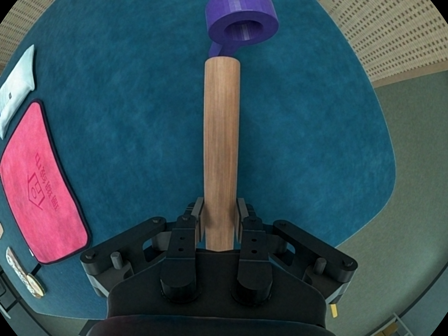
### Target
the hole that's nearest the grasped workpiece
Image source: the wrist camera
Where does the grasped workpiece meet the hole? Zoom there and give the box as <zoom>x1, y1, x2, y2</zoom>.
<zoom>120, 0, 350, 230</zoom>
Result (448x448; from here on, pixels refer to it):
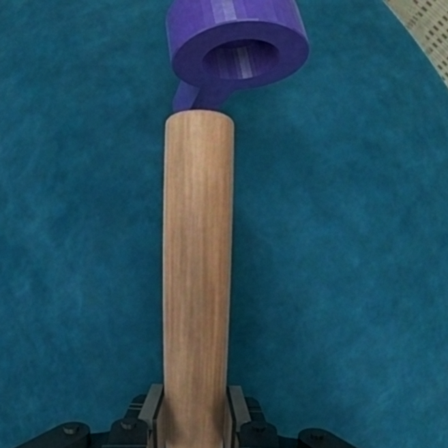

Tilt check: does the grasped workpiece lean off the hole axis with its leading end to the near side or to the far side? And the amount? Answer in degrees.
5° to the near side

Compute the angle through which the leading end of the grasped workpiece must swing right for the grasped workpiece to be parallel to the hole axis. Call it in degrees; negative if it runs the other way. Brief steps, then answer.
Leading end at (199, 118)
50 mm back along its center line: (197, 250)
If it were straight, that would be at (217, 249)
The difference has a component of 22.0 px left
At about 2.78 px/mm, that's 22.0 / 2.78 = 7.9 mm
Its back end leans asin(7.9 / 50) = 9° that way, so its leading end points right
Final answer: -9
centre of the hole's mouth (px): (241, 60)
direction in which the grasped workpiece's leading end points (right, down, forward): [0.02, -0.96, -0.27]
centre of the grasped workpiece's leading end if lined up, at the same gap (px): (251, 111)
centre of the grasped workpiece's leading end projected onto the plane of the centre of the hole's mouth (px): (192, 67)
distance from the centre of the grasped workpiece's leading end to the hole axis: 18.9 mm
